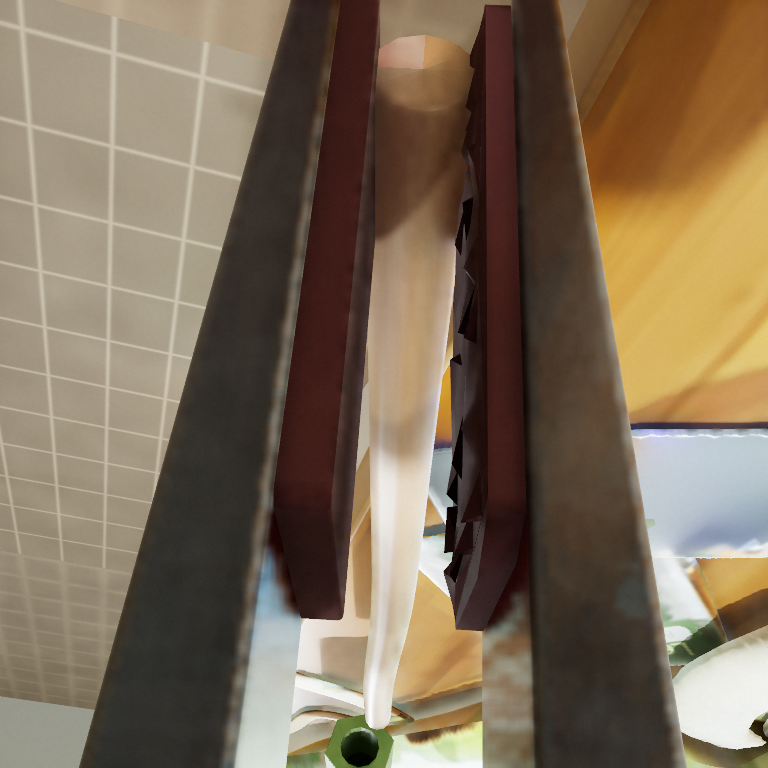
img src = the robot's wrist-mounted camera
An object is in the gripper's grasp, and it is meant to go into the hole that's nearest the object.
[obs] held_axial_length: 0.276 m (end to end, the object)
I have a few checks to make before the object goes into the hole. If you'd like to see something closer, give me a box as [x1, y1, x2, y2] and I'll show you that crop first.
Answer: [300, 638, 430, 768]
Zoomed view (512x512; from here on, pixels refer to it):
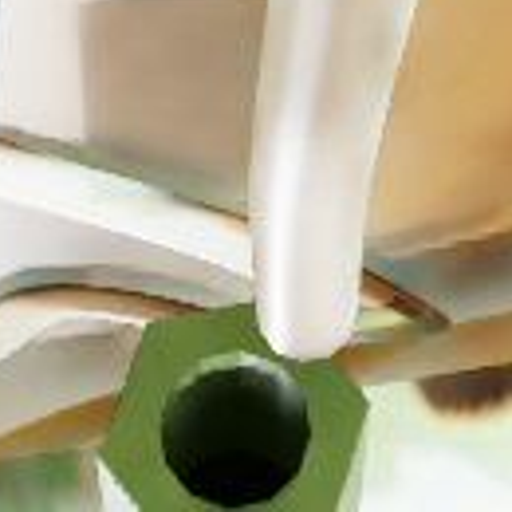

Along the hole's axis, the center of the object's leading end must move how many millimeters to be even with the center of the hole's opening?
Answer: Can't tell exactly from nearly end-on: probably 14 to 50 mm. A look from the side would help.
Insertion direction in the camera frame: [-0.02, 0.59, 0.80]
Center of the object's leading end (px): (306, 307)
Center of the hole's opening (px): (235, 429)
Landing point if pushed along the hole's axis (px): (302, 377)
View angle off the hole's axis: 14 degrees
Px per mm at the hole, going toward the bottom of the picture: 11.2

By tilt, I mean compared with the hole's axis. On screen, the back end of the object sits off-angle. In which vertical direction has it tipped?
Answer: Down

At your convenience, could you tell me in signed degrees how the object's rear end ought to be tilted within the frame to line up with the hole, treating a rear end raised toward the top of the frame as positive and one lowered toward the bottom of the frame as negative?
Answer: +6°

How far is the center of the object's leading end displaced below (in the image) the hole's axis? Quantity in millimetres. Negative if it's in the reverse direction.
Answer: -4.7

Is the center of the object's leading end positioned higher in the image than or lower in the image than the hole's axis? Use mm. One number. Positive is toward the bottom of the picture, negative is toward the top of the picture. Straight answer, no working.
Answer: -4.7
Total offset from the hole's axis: 7.8 mm
